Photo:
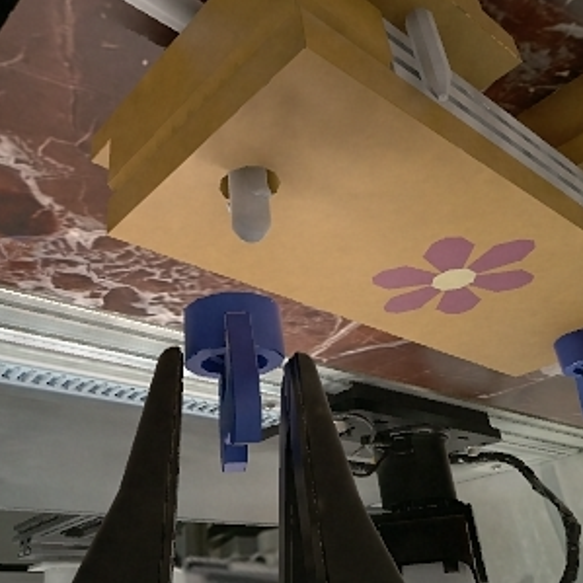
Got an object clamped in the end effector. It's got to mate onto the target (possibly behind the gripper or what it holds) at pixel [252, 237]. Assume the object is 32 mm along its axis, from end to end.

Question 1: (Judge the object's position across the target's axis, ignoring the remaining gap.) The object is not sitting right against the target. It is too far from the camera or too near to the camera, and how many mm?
Too far from the camera, by 4 mm.
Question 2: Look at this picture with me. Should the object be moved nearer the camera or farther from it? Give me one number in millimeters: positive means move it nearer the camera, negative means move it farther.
+4 mm
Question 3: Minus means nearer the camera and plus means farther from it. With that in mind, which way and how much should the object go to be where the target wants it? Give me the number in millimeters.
-4 mm
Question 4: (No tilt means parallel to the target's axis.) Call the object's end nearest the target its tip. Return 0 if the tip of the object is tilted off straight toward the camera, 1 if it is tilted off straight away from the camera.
0
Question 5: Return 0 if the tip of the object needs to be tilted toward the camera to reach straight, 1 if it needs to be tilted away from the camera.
1
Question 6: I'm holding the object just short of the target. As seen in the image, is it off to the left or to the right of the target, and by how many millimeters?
To the left, 6 mm
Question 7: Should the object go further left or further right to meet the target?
right
